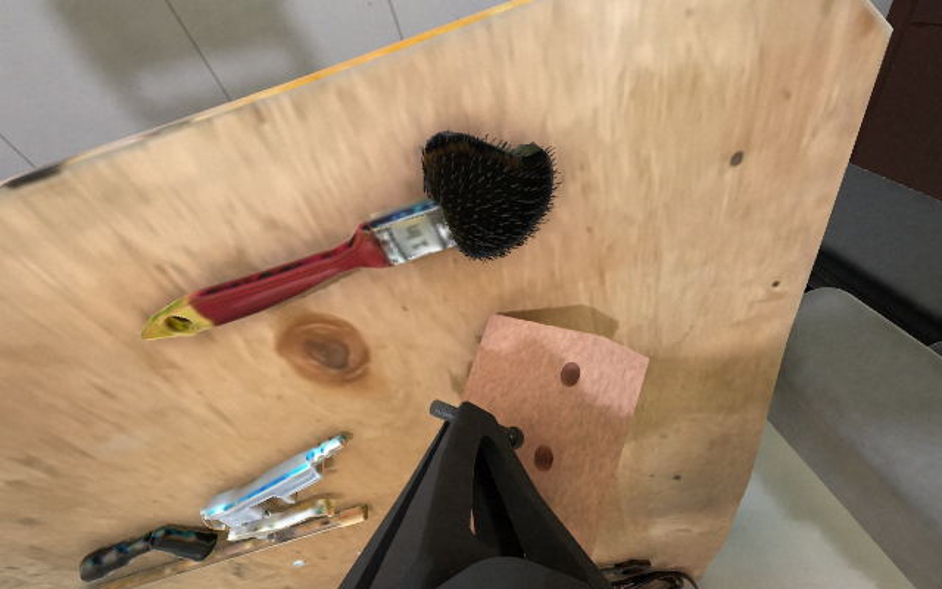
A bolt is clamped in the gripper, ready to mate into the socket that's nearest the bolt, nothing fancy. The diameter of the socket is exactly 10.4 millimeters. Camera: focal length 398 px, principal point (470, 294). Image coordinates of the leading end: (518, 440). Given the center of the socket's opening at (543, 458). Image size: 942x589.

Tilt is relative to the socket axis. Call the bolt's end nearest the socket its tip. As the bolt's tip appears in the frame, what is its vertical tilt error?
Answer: Tip tilted down
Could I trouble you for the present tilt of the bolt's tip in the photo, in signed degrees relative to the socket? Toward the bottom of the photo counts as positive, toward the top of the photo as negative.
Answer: +6°
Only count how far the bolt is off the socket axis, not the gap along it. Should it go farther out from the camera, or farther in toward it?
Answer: Farther in toward the camera, 2.7 mm.
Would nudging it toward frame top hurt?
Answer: Yes
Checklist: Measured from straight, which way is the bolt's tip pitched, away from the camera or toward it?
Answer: The tip is pitched 2° toward the camera.
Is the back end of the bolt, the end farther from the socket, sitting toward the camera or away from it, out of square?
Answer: Away from it
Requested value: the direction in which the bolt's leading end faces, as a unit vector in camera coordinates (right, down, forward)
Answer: [0.78, 0.44, 0.45]
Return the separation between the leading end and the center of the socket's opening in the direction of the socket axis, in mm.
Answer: 12.2
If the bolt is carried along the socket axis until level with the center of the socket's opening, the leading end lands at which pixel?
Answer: (540, 444)
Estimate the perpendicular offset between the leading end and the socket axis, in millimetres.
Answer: 5.5
